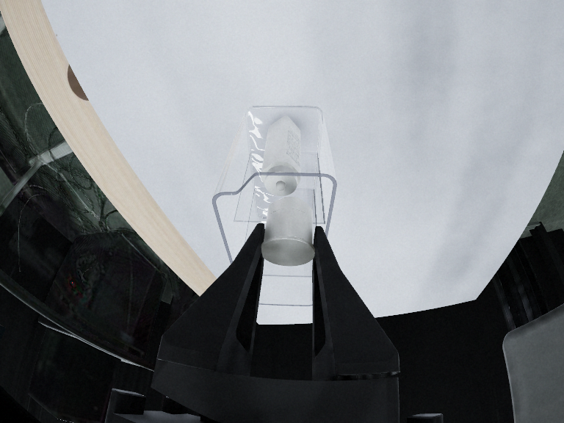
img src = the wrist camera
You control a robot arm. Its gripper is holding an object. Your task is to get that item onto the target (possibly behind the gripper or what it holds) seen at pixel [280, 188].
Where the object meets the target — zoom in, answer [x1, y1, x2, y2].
[240, 170, 340, 270]
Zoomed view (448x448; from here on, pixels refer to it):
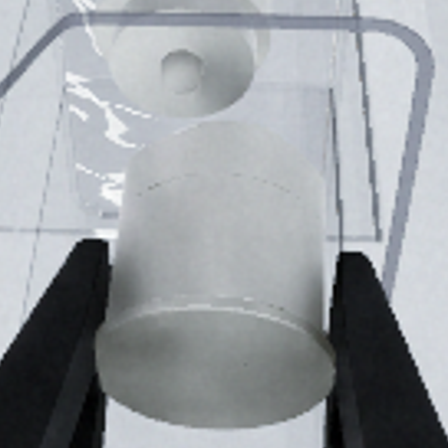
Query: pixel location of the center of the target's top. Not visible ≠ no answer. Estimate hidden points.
(180, 85)
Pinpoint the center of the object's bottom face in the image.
(224, 186)
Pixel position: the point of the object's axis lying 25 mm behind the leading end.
(212, 365)
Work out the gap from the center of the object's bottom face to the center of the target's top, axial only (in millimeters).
15.5 mm
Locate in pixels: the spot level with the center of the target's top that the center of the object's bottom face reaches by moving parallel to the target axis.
(227, 100)
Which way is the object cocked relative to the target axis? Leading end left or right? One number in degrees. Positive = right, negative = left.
1
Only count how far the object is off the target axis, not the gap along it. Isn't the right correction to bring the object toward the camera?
Yes
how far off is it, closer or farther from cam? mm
farther, 2.2 mm
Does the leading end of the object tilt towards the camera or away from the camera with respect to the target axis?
towards
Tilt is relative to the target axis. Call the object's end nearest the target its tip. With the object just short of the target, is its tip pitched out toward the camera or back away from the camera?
Out toward the camera
